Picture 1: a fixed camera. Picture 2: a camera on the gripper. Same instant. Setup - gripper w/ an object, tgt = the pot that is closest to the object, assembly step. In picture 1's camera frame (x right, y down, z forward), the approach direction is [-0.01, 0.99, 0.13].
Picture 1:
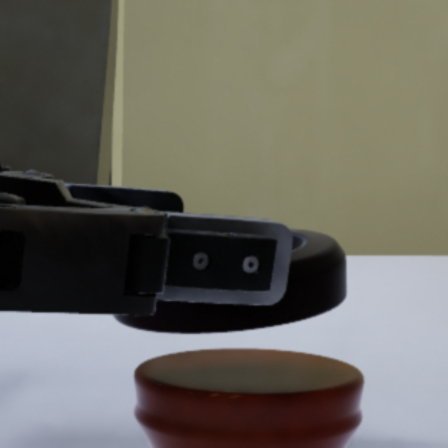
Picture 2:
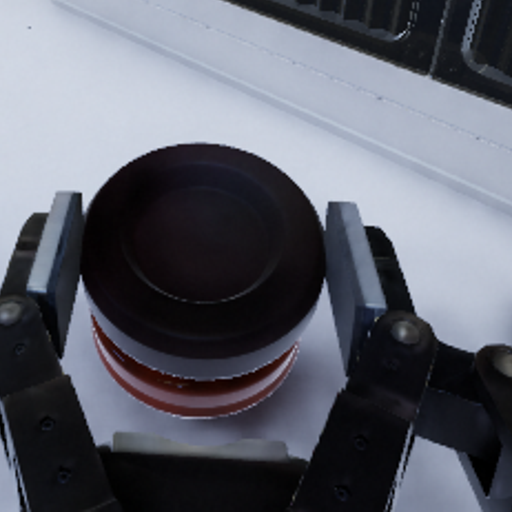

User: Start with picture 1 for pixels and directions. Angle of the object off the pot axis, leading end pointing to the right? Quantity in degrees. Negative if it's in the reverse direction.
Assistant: 6
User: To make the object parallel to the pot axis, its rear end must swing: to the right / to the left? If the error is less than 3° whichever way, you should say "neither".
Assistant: Right
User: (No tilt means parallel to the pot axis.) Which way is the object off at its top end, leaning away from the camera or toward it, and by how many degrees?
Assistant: Toward the camera, 2°
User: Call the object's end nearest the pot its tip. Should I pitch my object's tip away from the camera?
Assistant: No.
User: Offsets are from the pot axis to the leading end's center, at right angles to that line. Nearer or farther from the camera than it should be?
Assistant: nearer
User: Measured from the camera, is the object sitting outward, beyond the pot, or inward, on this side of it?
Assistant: Inward
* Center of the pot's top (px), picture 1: (249, 369)
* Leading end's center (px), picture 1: (229, 306)
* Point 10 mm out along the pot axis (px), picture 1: (249, 334)
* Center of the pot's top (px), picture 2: (196, 287)
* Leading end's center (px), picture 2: (200, 263)
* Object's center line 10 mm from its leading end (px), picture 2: (200, 242)
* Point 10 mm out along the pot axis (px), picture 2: (196, 264)
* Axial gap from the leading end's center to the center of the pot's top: 18.7 mm
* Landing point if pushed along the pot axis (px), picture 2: (198, 306)
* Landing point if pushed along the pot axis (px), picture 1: (228, 372)
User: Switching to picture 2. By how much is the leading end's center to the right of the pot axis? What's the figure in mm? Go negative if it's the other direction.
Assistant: 1.0
